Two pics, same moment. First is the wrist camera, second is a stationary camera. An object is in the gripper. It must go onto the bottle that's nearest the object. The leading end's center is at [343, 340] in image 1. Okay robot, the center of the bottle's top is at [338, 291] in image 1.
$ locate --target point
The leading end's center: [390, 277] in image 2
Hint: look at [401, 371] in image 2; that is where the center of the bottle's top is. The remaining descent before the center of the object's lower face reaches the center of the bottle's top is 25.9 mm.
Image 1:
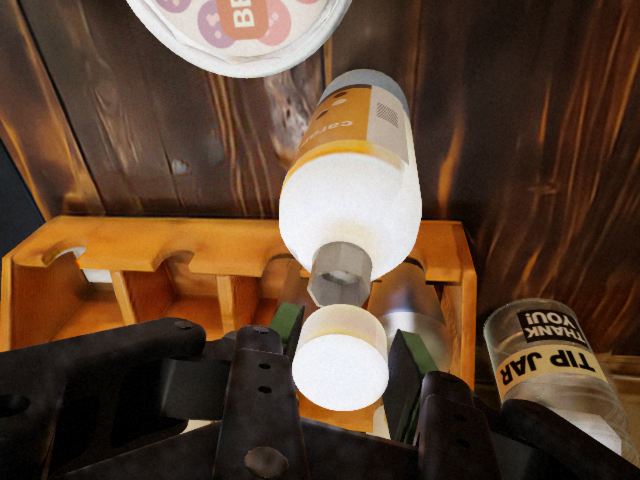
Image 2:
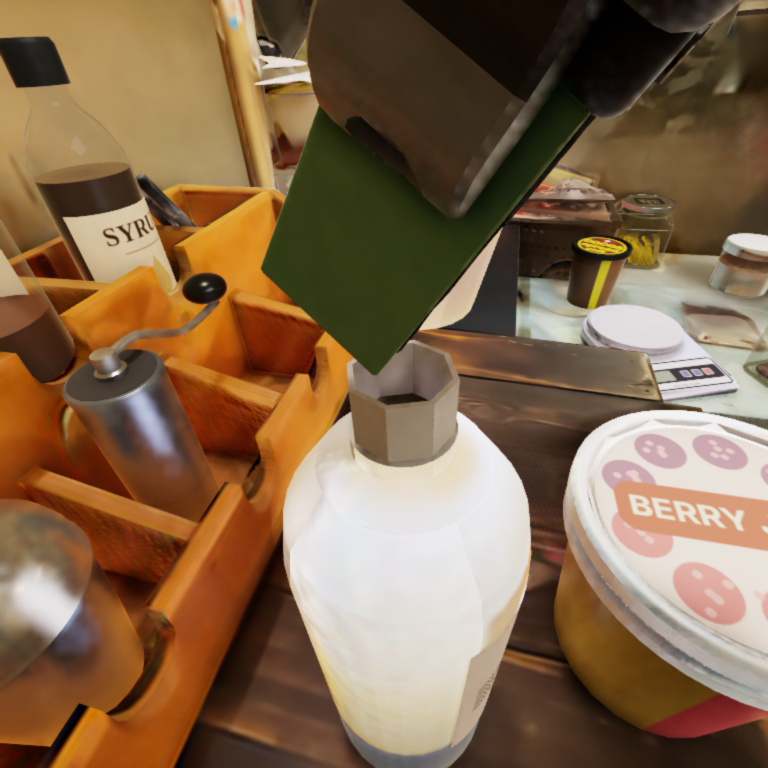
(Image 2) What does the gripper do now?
Swing the object's back end 13° to the left and 5° further from the camera, pivoting on its leading end. Shift the object 2 mm to the right and 4 mm further from the camera. Then push it straight on.
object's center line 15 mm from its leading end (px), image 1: [340, 367]
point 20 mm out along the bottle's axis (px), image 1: [333, 327]
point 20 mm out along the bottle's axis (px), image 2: [399, 295]
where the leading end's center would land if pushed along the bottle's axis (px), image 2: [394, 382]
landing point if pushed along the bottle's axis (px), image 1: [348, 293]

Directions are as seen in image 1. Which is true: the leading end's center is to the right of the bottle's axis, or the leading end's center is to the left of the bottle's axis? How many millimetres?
right, 4 mm
